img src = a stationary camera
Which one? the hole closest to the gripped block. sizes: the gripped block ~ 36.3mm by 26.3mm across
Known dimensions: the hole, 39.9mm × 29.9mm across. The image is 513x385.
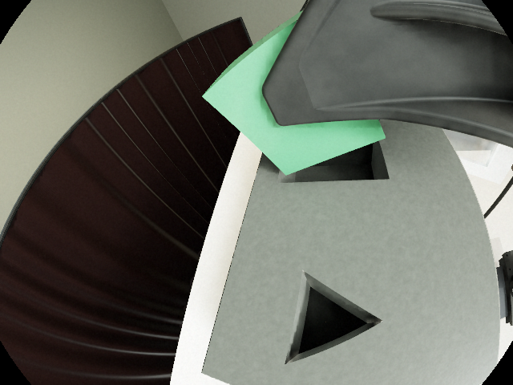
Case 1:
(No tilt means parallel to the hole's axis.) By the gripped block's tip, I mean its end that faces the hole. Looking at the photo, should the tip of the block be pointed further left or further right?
It should be pointed further left.

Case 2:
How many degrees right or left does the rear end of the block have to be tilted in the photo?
23° right.

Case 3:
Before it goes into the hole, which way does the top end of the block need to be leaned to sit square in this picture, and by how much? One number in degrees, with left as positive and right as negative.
-23°
